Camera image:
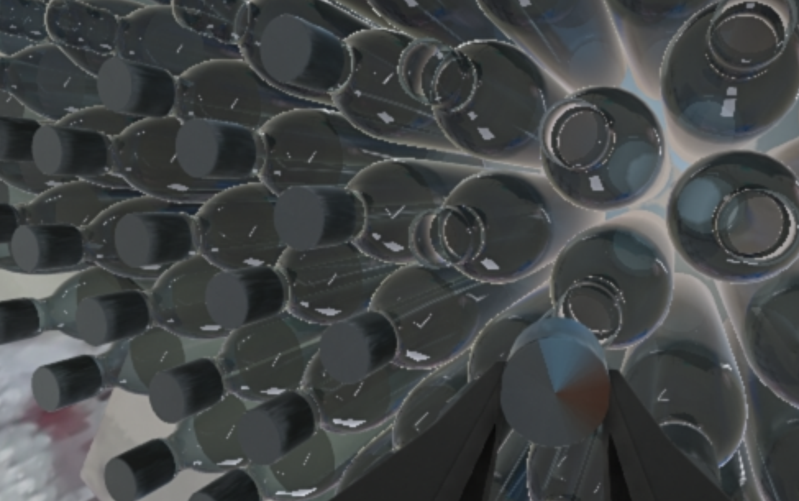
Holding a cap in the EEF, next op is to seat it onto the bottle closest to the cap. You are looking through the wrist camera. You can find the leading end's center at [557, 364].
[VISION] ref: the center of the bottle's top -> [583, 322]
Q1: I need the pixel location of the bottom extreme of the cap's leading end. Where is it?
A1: [557, 412]

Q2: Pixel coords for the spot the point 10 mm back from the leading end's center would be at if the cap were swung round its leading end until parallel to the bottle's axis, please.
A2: [545, 381]

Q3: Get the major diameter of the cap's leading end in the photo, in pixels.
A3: 96

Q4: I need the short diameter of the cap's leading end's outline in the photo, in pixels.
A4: 94

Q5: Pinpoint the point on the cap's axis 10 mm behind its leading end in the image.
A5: [555, 380]

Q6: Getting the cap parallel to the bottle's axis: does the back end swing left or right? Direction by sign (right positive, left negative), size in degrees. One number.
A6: -15.6

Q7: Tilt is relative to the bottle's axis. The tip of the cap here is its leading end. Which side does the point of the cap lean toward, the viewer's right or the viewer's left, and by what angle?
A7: The viewer's left, 15.6°

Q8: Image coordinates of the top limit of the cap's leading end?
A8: [557, 316]

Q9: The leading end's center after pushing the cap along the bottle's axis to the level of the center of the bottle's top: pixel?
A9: [581, 329]

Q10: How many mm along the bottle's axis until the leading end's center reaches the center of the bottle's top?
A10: 29.9 mm

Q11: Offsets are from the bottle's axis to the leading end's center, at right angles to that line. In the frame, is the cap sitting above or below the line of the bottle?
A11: Below

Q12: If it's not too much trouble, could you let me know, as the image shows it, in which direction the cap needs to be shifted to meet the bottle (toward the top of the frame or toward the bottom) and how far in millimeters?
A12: Toward the top of the frame, 2.4 mm
